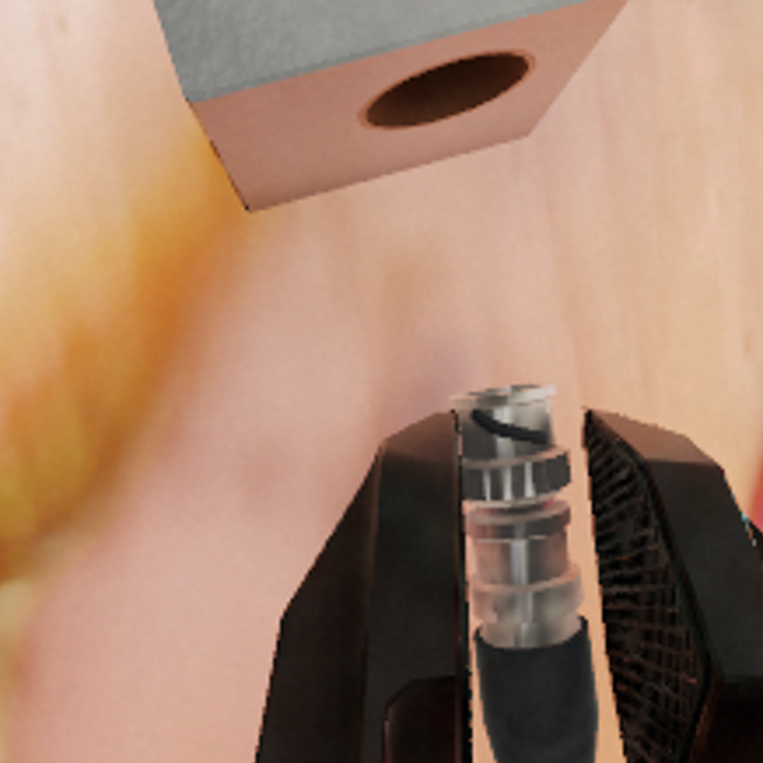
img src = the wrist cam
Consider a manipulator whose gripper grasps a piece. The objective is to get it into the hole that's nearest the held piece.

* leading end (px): (501, 390)
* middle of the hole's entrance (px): (446, 93)
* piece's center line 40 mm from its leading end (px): (537, 691)
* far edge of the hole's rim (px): (451, 116)
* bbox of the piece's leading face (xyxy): [449, 382, 554, 398]
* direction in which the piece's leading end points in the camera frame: [-0.13, -0.97, -0.20]
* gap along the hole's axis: 35.1 mm
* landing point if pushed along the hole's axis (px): (418, 95)

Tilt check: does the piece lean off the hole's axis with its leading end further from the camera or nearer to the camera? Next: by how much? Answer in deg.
nearer, 1°

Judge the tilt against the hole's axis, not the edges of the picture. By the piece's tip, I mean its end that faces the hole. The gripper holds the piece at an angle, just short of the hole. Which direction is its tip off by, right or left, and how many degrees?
Right, 9 degrees

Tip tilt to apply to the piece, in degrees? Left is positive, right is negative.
+9°
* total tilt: 9°
